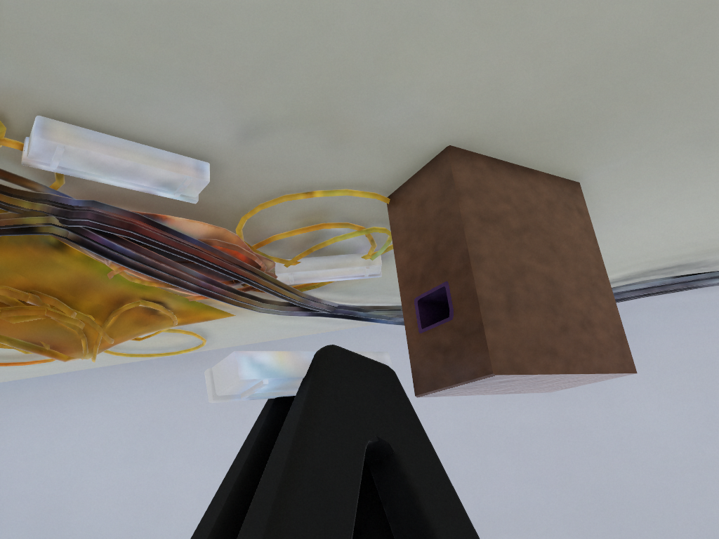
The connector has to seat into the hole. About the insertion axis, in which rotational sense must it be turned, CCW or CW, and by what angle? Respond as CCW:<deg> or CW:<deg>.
CW:9
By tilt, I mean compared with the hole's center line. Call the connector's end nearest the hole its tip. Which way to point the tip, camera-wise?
Toward the camera.
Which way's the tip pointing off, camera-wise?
Away from the camera.
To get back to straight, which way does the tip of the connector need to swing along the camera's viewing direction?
Toward the camera
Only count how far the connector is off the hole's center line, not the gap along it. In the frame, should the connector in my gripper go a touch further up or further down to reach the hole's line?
up
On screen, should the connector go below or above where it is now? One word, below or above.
above
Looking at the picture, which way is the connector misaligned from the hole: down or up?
Down
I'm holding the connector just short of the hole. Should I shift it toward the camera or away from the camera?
I should shift it toward the camera.
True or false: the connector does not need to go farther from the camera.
True
